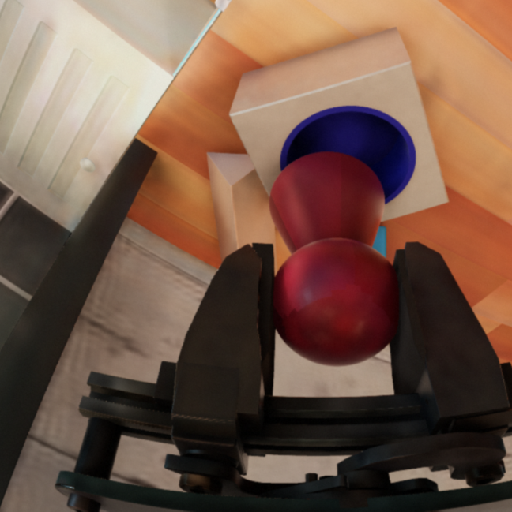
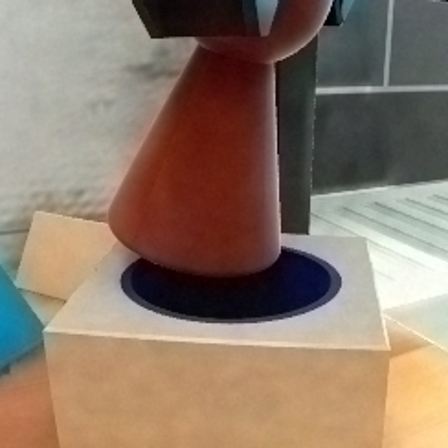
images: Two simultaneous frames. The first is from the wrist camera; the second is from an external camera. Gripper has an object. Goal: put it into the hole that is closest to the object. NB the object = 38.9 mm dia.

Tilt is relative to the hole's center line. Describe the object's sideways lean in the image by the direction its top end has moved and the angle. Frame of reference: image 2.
Right, 12°

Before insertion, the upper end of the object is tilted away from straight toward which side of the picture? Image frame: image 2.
Right

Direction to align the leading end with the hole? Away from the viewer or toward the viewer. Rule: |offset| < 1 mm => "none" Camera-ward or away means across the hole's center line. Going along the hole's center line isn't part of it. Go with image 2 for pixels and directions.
Toward

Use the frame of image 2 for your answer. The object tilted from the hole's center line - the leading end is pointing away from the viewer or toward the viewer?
Away

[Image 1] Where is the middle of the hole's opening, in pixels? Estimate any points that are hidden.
(348, 164)

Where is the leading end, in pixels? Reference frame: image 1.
(327, 202)

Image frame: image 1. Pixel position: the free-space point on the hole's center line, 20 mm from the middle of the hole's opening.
(351, 202)

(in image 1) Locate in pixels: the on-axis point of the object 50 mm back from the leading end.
(334, 288)

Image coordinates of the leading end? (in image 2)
(193, 233)

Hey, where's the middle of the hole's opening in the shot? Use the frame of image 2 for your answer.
(231, 276)

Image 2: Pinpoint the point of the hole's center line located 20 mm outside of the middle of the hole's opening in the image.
(231, 182)

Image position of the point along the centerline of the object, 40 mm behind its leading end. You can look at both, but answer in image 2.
(236, 57)

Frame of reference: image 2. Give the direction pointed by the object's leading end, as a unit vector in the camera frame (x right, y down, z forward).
[-0.29, 0.90, 0.33]

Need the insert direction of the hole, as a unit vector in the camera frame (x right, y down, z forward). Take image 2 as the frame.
[-0.06, 0.96, 0.27]

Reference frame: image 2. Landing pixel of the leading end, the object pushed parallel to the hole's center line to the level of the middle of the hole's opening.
(193, 256)

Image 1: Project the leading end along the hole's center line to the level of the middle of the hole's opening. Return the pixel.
(326, 193)

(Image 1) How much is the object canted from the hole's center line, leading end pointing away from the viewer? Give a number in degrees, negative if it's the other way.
14

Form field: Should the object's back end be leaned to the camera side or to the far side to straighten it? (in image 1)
The back end should be leaned 14° to the far side.
